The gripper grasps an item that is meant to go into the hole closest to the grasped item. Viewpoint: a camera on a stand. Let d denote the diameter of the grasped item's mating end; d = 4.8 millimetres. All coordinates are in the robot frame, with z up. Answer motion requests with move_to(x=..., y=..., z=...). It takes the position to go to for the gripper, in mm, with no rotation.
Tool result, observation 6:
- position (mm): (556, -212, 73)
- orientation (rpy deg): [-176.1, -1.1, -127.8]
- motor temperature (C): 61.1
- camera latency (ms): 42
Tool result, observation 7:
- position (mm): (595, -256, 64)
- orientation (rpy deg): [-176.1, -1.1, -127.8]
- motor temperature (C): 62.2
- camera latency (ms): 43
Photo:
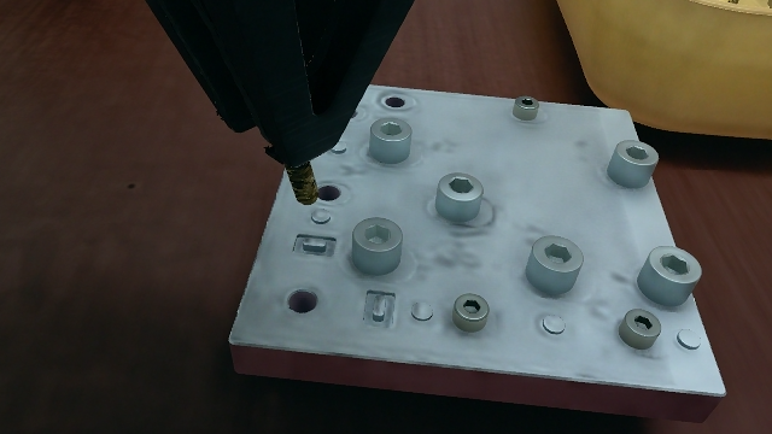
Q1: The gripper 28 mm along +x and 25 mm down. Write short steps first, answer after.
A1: Now at (595, -256, 64)
Move by (28, 0, -25)
x: 595 + 28 = 623
y: -256 + 0 = -256
z: 64 - 25 = 39
Answer: move_to(x=623, y=-256, z=39)

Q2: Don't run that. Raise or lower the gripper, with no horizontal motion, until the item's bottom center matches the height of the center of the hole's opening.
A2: move_to(x=595, y=-256, z=34)

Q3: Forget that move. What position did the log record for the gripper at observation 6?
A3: (556, -212, 73)
